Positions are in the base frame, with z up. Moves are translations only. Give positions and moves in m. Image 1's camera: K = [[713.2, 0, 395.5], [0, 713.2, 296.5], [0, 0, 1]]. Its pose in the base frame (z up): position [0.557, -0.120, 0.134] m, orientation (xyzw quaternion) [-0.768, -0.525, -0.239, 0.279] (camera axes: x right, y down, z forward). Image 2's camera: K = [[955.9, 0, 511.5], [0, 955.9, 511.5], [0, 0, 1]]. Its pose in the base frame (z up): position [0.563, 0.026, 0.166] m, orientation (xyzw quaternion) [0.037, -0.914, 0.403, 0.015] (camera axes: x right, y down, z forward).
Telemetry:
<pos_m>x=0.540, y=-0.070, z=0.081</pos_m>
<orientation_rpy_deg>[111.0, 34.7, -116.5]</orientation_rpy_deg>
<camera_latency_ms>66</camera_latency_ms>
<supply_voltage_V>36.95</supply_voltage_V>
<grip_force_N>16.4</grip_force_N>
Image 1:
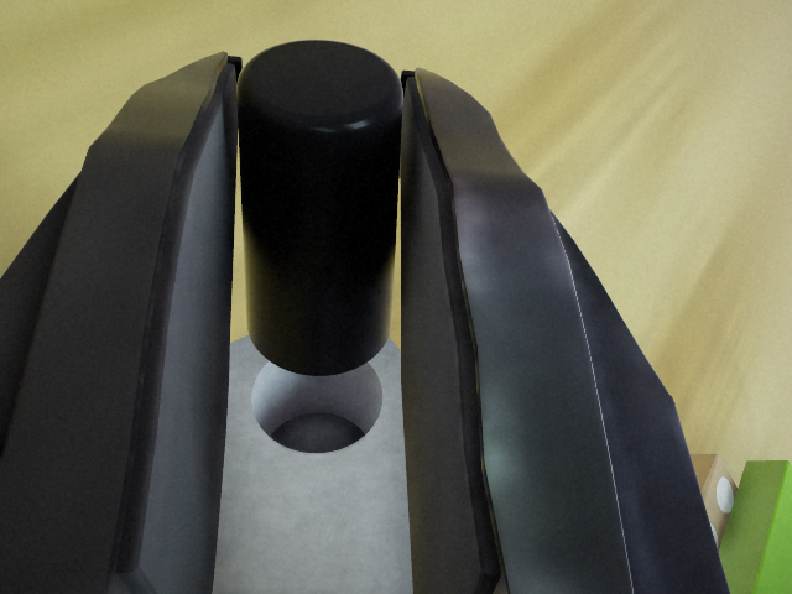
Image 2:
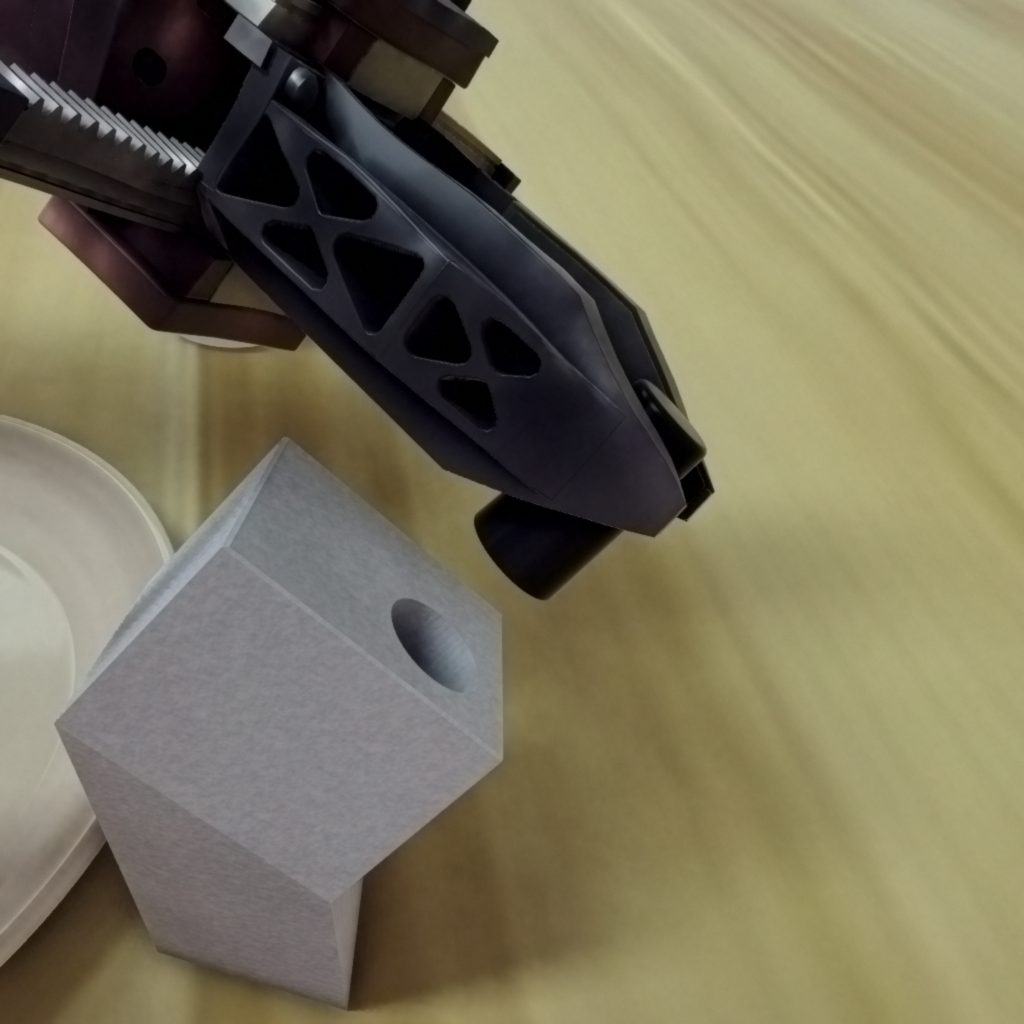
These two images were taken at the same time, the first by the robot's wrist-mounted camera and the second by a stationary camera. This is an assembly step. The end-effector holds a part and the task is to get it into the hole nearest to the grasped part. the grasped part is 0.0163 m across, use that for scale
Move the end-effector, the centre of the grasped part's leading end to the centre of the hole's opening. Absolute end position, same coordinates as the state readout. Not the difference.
x=0.550, y=-0.064, z=0.067
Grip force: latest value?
16.4 N
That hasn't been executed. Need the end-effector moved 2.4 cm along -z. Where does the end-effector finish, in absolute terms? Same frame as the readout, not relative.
x=0.540, y=-0.070, z=0.057
